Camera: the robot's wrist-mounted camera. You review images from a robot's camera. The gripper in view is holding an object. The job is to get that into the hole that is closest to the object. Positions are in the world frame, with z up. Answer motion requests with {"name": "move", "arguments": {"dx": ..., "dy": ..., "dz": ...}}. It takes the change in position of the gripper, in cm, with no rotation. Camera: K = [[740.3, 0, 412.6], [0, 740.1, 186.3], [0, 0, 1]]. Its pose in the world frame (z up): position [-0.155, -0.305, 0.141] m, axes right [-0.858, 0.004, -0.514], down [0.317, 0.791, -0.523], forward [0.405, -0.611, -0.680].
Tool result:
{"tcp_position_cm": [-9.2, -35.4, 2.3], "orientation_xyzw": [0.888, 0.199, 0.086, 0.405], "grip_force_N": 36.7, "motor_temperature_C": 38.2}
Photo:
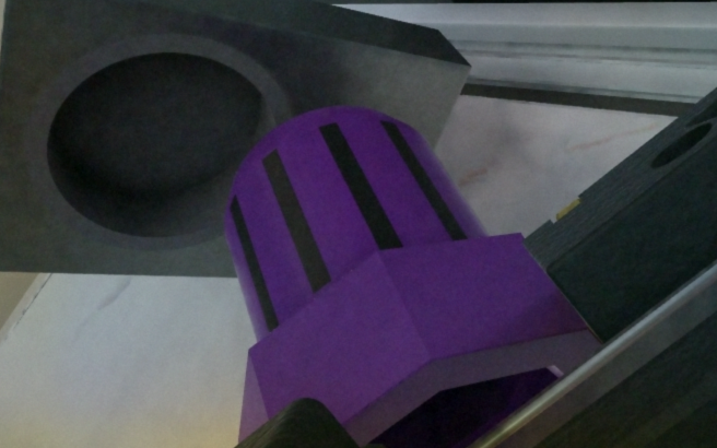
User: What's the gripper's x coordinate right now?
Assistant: -9.2

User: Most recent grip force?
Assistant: 36.7 N

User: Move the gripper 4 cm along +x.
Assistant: {"name": "move", "arguments": {"dx": 4.0, "dy": 0.0, "dz": 0.0}}
